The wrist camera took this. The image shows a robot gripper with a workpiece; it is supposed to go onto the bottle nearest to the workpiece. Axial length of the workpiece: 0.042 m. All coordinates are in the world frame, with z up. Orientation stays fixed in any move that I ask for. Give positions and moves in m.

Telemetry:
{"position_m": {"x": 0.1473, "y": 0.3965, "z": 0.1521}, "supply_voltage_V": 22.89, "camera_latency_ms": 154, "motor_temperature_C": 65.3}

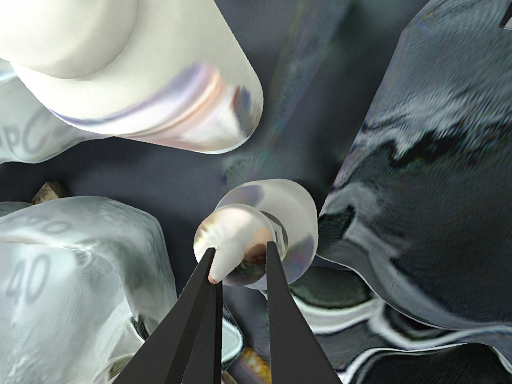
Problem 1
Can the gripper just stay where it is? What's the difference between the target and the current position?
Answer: {"x": 0.0000, "y": 0.0000, "z": 0.0000}
